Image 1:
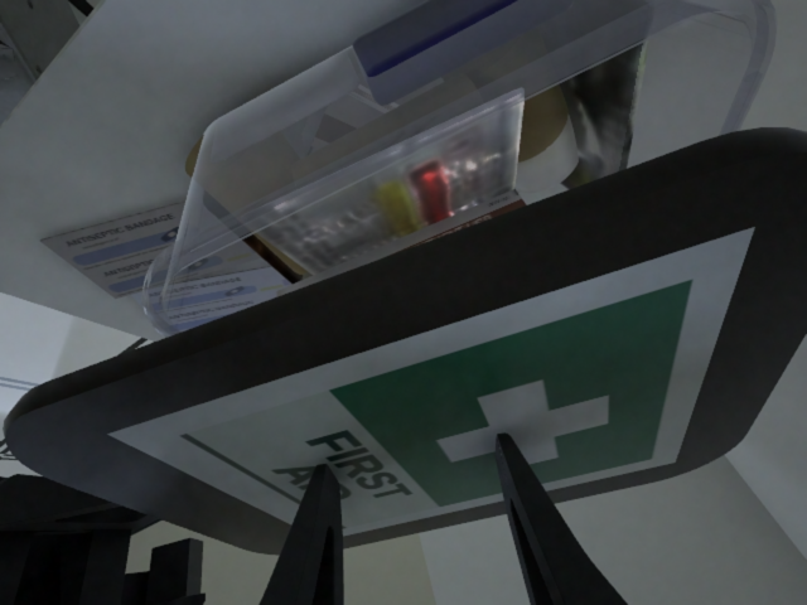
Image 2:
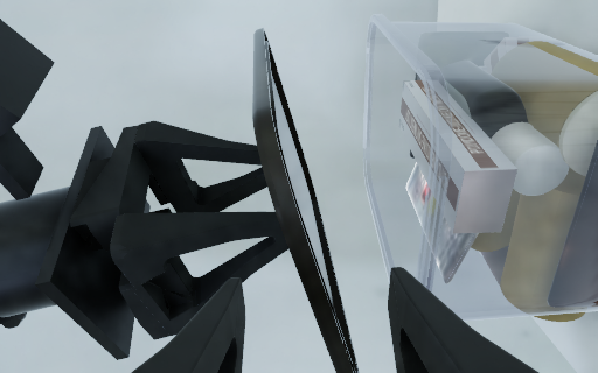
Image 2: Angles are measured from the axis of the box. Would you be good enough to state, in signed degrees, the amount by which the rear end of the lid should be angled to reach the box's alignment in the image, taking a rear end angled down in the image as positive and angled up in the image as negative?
-14°
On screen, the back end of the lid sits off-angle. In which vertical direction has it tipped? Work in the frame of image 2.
Down
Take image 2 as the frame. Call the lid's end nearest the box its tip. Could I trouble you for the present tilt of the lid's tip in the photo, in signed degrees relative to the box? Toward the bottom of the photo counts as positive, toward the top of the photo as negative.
-14°
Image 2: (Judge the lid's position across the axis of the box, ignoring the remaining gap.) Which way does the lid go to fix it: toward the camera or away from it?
Away from the camera, 25 mm.
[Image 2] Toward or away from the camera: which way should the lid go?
Away from the camera
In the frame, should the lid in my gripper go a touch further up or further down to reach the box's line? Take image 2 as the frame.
up
